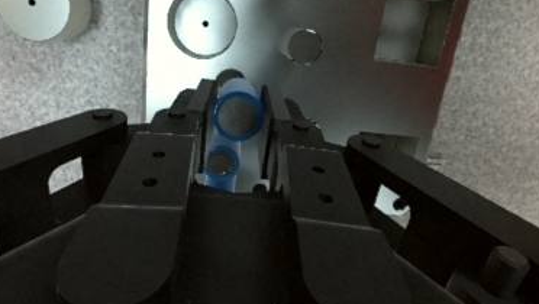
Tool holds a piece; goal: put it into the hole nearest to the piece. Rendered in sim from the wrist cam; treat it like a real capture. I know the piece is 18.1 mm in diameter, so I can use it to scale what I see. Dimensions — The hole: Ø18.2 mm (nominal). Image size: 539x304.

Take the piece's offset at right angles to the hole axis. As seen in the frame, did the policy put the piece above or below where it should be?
Below

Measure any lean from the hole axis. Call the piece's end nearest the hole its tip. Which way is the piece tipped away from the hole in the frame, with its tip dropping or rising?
dropping

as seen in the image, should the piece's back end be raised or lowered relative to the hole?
it should be lowered.

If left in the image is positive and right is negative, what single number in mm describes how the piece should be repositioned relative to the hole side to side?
+4.3 mm

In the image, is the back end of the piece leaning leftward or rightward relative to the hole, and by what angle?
Rightward, 1.8°

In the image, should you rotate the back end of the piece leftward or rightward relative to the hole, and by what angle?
Leftward, 1.8°
